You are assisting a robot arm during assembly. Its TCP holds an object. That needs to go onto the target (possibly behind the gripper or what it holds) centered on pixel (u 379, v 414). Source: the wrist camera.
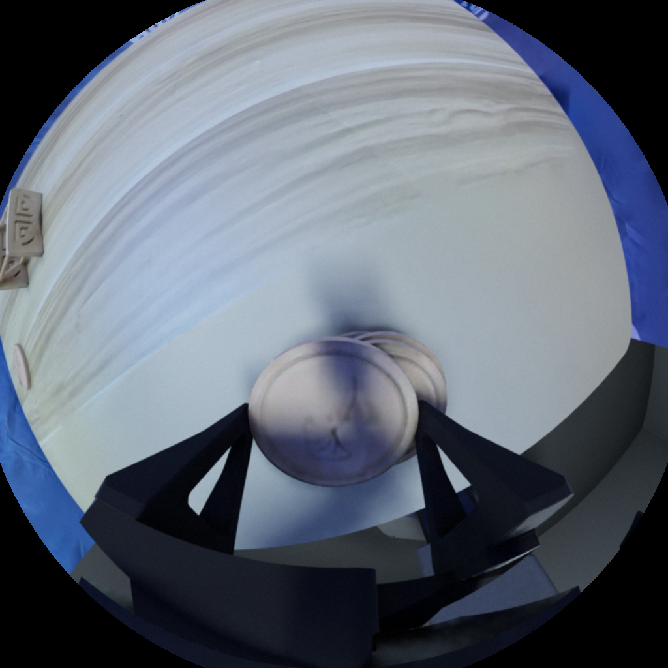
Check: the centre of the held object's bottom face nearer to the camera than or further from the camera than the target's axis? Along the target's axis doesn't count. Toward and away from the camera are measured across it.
nearer
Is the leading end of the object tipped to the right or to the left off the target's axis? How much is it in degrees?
right, 1 deg
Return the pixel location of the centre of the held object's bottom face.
(333, 417)
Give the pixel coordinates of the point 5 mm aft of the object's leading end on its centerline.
(333, 422)
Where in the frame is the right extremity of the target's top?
(448, 398)
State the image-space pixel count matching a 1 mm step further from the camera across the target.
1.6
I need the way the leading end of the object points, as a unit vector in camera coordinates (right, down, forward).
[0.01, -0.17, 0.99]
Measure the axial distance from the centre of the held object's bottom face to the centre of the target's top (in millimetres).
10.8 mm
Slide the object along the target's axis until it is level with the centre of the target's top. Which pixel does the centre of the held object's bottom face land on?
(333, 407)
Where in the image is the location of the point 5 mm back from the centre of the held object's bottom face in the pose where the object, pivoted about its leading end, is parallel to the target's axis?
(333, 422)
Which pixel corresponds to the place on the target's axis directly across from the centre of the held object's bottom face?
(383, 425)
